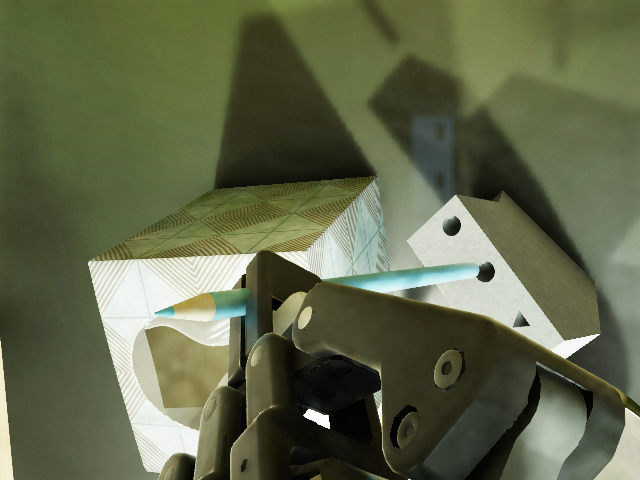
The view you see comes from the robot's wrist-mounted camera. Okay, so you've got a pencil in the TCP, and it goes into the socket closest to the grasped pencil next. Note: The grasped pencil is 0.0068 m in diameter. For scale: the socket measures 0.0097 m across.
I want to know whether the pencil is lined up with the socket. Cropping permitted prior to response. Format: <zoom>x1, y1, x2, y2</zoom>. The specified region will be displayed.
<zoom>420, 220, 520, 320</zoom>
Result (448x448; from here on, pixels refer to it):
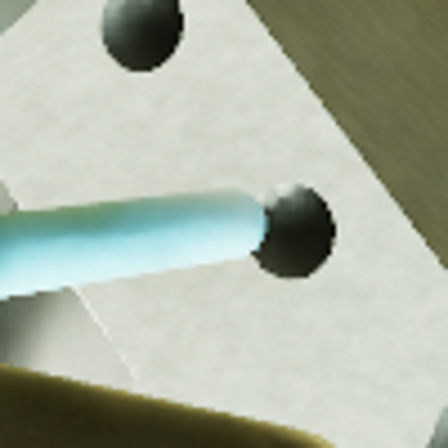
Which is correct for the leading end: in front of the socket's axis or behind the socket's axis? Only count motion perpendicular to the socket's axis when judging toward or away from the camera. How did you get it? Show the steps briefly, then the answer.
Leading end at (235, 222), socket at (290, 231)
Gap along the axis ≈ 15.8 mm
Pushed straight in, it lands at (309, 223)
Its miss has a component of 19.3 px toward the viewer
Scale that way ≈ 9.37 px/mm
Offset = 19.3 / 9.37 = 2.1 mm
=> in front
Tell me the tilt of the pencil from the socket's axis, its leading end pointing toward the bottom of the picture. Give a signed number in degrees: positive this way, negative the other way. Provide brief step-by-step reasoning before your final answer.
Leading end at (235, 222)
30 mm back along its center line: (97, 241)
If it were straight, that would be at (76, 219)
The difference has a component of 21.8 px toward the bottom of the picture
At about 11.5 px/mm, that's 21.8 / 11.5 = 1.9 mm
Its rear end leans asin(1.9 / 30) = 4° that way, so its leading end points toward the top of the picture
=> -4
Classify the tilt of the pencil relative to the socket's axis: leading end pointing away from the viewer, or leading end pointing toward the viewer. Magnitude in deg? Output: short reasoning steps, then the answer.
If it were straight, the pencil would be seen about 27° from end-on
It's seen about 23° from end-on
Its rear end leans 27 - 23 = 4° toward the viewer, so its leading end points away from the viewer
=> away, 4°
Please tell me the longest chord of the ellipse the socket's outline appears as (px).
97 px
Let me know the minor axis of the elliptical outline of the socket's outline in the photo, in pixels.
90 px
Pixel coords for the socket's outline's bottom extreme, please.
(290, 280)
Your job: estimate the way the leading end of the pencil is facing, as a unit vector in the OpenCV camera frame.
[0.58, -0.02, 0.81]
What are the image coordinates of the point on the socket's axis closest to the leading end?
(216, 230)
